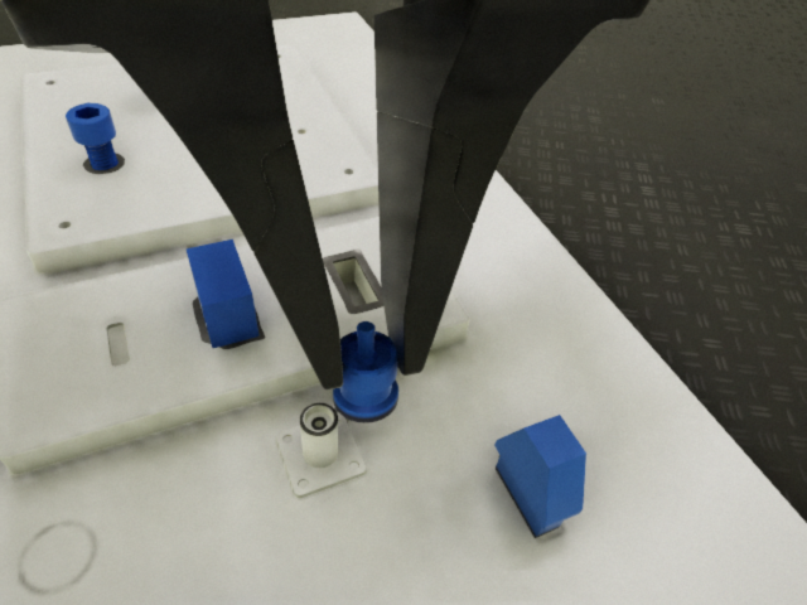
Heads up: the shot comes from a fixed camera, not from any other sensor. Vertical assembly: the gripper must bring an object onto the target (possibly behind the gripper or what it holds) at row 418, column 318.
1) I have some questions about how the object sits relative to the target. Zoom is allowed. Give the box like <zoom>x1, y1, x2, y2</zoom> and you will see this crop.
<zoom>260, 260, 480, 480</zoom>
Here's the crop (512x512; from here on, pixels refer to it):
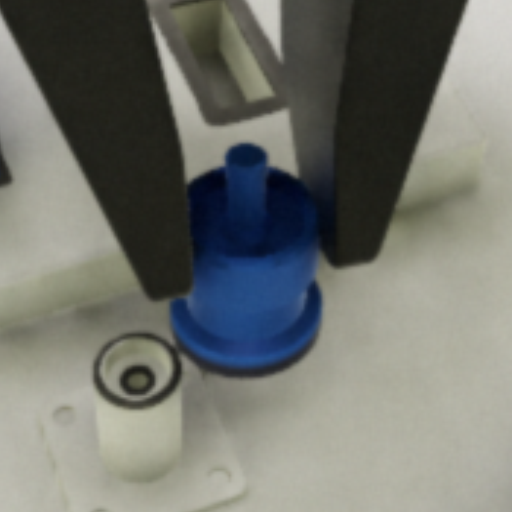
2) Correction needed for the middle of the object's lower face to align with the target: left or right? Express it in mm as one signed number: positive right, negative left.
-10.4
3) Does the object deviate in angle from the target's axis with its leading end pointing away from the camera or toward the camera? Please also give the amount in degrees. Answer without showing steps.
toward, 6 deg
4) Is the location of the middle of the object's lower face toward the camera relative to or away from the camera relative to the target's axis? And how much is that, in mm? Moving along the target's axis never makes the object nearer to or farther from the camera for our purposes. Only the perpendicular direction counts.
away, 4.1 mm
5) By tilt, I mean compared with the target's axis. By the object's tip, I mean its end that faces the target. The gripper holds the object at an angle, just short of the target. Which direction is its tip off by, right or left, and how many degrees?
Right, 2 degrees
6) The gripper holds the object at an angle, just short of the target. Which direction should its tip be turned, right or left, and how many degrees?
Left, 2 degrees
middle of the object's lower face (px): [246, 320]
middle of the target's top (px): [136, 367]
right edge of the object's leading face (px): [321, 318]
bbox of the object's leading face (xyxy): [169, 264, 321, 382]
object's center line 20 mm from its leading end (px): [246, 172]
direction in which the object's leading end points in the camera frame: [-0.04, 0.75, 0.66]
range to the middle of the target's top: 13.6 cm
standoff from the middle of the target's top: 1.6 mm
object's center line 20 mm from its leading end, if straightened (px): [253, 190]
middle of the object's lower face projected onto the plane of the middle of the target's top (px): [245, 330]
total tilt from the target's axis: 6 deg
